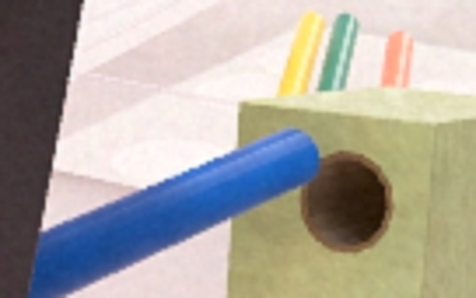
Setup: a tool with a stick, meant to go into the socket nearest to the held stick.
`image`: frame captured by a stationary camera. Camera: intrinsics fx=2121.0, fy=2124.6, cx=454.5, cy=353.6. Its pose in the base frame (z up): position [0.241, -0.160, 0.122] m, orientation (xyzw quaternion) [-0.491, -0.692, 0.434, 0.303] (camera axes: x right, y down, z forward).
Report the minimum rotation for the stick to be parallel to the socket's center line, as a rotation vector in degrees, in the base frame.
[-2, -10, 6]

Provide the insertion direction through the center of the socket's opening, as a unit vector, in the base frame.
[-0.96, 0.00, -0.28]

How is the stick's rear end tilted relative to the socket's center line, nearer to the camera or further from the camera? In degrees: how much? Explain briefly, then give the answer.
Leading end at (296, 155)
30 mm back along its center line: (85, 249)
If it were straight, that would be at (127, 182)
The difference has a component of 58.6 px further from the camera
At about 12.66 px/mm, that's 58.6 / 12.66 = 4.6 mm
Its rear end leans asin(4.6 / 30) = 9° that way, so its leading end points nearer to the camera
Answer: Further, 9°

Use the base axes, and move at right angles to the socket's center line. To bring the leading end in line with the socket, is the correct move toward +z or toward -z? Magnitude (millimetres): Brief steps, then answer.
Move toward the bottom of the picture ≈ 4.6 mm, along [0.27, 0.29, -0.92]
Move further from the camera ≈ -0.9 mm, along [0.08, -0.96, -0.28]
z: 4.6 × -0.92 + -0.9 × -0.28 = -4.0 mm
Answer: -z, 4.0 mm

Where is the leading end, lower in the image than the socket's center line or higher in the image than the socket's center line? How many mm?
Higher, 4.6 mm

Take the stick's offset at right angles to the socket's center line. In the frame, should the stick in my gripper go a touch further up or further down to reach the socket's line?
down

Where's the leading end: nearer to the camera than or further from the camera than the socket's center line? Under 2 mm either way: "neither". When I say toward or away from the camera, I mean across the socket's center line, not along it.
neither

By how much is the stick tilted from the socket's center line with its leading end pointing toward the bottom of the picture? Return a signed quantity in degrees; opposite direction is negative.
-8

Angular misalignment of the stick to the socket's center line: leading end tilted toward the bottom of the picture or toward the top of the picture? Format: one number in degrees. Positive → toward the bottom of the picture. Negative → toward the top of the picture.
-8
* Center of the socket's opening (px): (346, 202)
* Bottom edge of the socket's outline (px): (354, 246)
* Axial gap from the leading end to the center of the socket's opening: 6.4 mm
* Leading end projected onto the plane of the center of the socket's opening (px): (326, 151)
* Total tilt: 12°
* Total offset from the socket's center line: 4.7 mm
